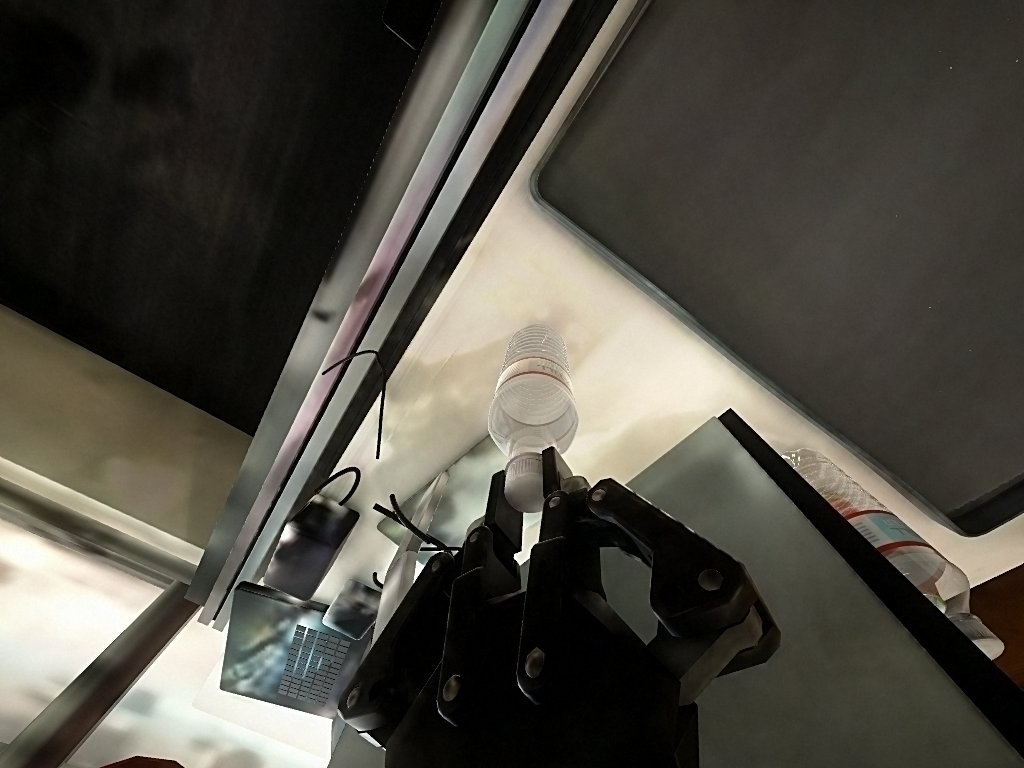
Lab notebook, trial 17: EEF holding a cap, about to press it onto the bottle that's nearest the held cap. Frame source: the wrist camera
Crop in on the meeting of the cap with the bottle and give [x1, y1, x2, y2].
[470, 400, 580, 510]
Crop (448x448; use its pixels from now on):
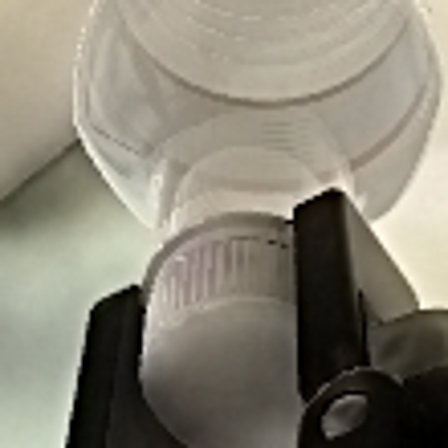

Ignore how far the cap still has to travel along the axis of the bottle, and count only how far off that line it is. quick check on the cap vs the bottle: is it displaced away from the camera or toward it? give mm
toward the camera, 3.7 mm

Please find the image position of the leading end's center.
(247, 296)

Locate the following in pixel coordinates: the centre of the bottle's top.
(246, 268)

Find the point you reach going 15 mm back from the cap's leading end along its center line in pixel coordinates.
(246, 377)

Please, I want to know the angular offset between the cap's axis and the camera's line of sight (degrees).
39°

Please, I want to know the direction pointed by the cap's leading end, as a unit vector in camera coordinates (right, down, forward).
[0.05, -0.43, 0.90]

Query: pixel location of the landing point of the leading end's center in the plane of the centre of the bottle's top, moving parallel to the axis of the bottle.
(249, 246)

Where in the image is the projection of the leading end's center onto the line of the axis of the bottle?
(244, 319)

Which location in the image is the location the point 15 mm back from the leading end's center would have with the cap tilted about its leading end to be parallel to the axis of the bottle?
(243, 377)

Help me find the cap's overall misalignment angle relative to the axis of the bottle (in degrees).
1°
